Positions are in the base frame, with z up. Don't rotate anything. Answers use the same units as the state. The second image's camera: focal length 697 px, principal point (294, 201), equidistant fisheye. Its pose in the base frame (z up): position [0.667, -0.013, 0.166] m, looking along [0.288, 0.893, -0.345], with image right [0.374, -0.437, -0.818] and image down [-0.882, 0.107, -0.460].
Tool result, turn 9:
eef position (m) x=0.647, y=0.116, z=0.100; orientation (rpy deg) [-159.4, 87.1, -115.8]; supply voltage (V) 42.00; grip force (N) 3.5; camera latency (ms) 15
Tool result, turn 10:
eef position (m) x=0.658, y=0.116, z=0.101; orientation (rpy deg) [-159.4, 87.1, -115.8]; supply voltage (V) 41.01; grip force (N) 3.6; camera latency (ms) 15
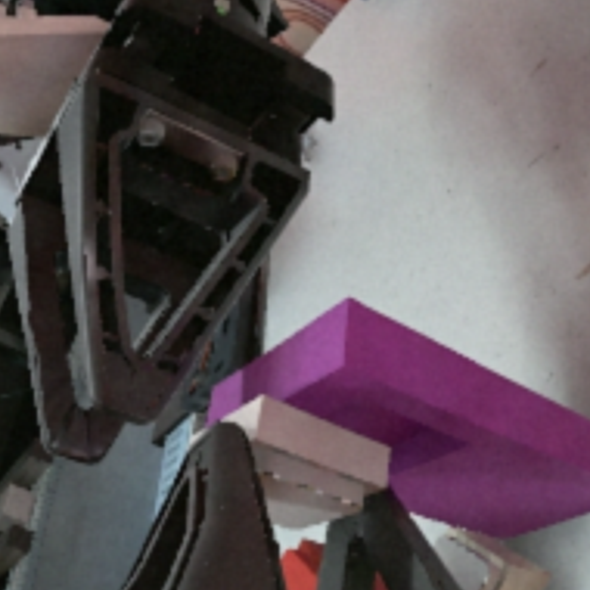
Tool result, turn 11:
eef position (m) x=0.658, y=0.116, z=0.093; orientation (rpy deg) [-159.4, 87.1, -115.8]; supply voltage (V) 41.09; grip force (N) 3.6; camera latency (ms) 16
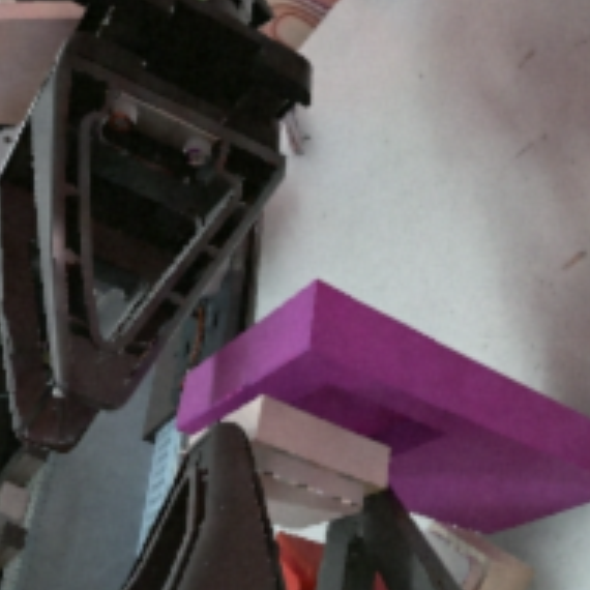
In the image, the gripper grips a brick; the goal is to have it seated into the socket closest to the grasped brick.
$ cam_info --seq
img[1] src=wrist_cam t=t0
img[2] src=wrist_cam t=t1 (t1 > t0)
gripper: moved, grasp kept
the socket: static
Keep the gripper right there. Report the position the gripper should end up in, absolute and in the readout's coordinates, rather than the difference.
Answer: x=0.658, y=0.116, z=0.093
